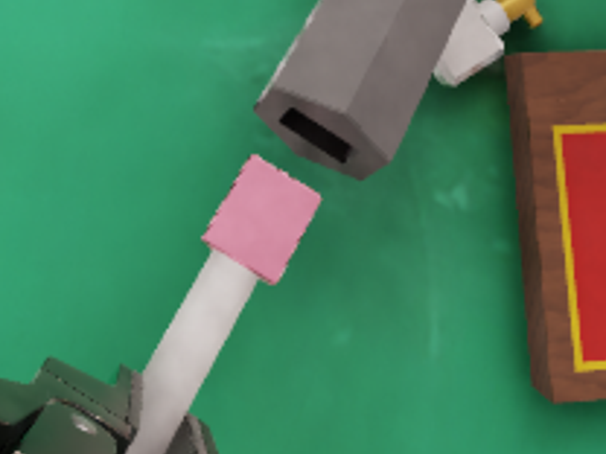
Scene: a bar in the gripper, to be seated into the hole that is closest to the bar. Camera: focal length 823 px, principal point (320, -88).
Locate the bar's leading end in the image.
(284, 176)
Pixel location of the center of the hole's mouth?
(318, 136)
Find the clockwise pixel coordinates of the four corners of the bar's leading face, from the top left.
(251, 152), (323, 196), (315, 200), (247, 159)
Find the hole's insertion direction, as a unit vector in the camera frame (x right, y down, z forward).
[0.45, -0.68, 0.58]
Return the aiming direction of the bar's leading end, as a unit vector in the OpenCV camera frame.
[0.48, -0.76, 0.43]
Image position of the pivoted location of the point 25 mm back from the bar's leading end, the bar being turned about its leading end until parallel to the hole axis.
(218, 297)
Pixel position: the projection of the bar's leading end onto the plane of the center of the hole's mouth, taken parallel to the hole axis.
(309, 130)
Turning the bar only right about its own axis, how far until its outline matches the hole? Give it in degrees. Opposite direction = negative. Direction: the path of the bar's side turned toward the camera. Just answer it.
4
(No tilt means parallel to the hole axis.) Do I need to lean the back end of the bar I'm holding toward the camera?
Yes.
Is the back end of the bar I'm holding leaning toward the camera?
No.
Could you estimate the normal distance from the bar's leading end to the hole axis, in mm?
2
